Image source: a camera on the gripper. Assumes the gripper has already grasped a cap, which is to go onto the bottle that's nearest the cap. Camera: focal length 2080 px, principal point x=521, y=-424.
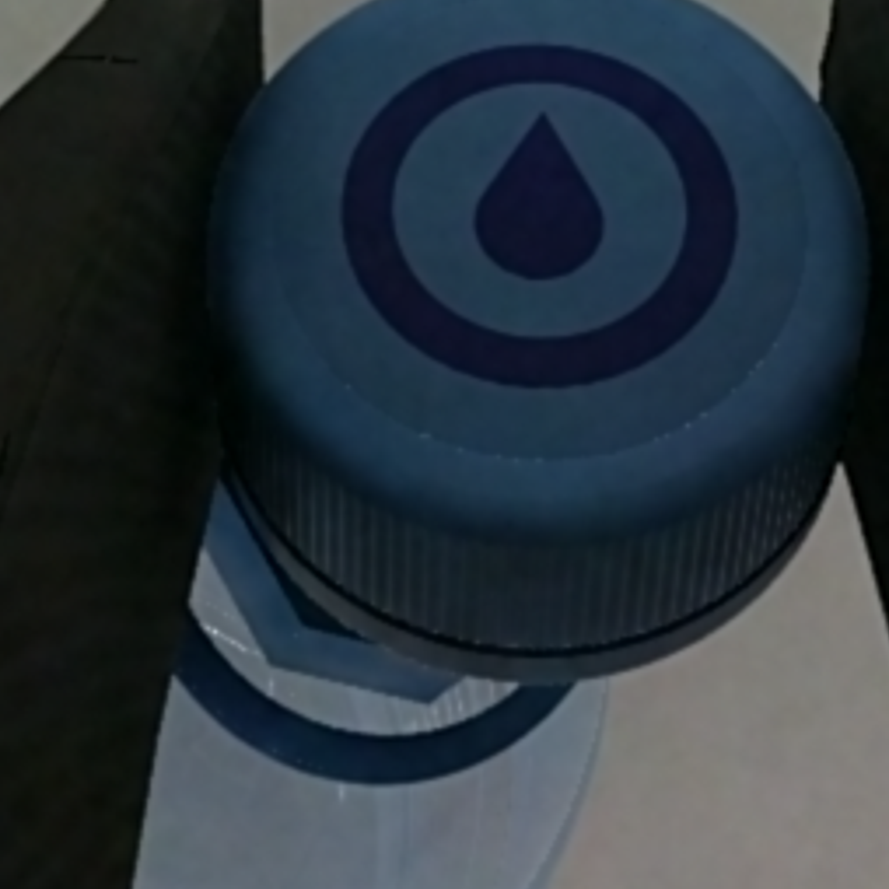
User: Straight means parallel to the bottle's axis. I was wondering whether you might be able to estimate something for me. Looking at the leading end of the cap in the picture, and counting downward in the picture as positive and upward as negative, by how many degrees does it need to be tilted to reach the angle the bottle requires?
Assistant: -11°
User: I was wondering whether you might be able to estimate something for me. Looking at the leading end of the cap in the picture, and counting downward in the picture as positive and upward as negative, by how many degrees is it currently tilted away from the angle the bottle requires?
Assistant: +11°
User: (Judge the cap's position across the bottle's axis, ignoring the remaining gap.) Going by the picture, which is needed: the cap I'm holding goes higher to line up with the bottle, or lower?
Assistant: higher
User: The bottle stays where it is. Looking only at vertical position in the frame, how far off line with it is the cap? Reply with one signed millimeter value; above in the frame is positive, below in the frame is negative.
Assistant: -3.3 mm
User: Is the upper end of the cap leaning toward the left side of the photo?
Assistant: Yes
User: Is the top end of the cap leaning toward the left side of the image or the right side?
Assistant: Left side
